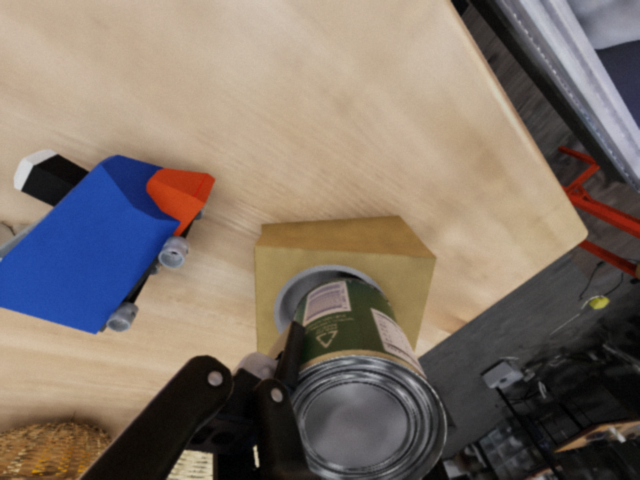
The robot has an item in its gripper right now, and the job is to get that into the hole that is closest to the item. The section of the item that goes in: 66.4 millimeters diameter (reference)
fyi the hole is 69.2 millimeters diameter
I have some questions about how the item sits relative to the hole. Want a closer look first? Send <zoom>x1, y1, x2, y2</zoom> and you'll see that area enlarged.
<zoom>230, 180, 530, 480</zoom>
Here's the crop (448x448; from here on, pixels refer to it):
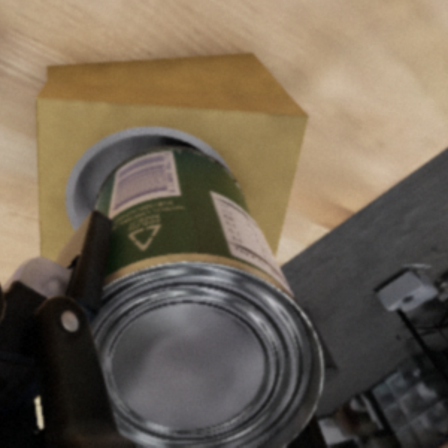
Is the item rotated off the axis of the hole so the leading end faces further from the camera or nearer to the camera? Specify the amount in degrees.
further, 8°
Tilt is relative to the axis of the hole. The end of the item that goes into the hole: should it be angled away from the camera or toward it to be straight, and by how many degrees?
Toward the camera, 8°
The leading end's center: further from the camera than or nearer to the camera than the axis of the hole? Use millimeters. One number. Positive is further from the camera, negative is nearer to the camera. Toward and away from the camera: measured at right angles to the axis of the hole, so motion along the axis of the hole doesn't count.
3.4
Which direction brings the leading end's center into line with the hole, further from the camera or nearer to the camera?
nearer
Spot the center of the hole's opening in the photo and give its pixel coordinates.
x=150, y=204
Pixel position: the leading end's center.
x=169, y=216
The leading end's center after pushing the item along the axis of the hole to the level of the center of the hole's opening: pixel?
x=169, y=209
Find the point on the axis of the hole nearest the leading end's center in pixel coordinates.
x=150, y=210
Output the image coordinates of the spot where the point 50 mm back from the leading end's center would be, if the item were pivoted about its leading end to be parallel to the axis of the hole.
x=178, y=319
